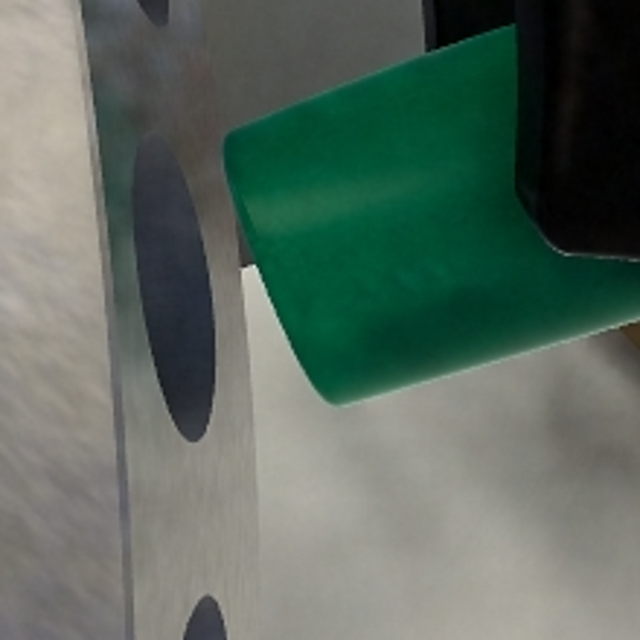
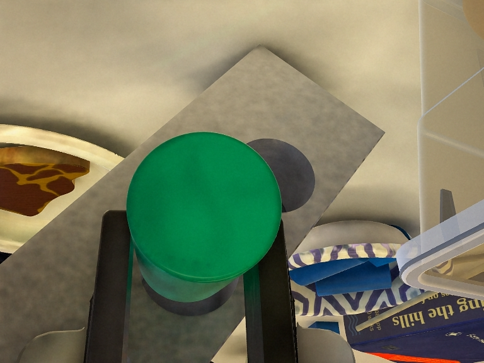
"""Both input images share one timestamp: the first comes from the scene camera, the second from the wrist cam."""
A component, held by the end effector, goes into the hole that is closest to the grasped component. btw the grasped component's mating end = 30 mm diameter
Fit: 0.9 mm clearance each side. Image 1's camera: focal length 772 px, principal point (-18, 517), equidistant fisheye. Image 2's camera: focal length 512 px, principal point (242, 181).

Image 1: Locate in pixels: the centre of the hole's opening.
(181, 286)

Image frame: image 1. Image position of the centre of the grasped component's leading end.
(283, 269)

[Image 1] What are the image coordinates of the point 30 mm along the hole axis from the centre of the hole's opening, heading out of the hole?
(478, 262)

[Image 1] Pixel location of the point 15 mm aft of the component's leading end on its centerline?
(419, 220)

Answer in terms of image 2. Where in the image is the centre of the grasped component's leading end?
(187, 251)

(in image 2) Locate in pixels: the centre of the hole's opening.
(190, 266)

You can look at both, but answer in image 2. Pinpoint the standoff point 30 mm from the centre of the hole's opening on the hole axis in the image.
(204, 225)

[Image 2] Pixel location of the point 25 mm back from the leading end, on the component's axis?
(193, 237)

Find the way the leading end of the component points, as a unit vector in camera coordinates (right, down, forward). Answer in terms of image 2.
[-0.16, 0.28, 0.95]

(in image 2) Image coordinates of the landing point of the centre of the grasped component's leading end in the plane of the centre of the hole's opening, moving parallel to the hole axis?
(183, 264)

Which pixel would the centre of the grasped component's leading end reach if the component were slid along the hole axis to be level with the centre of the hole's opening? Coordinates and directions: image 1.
(185, 280)

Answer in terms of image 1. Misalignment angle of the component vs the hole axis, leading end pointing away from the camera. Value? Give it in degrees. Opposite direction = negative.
3.8

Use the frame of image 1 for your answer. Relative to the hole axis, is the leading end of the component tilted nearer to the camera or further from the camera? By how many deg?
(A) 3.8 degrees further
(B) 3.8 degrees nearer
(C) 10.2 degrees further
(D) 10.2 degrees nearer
A

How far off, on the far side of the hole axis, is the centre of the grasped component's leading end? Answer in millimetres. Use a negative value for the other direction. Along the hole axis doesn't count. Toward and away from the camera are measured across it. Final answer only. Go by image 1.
2.2

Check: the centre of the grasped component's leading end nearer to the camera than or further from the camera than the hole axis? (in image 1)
further

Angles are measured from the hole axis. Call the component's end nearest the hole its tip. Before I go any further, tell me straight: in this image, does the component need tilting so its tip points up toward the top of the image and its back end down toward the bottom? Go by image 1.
Yes

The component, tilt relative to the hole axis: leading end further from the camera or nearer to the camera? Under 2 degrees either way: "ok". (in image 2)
further
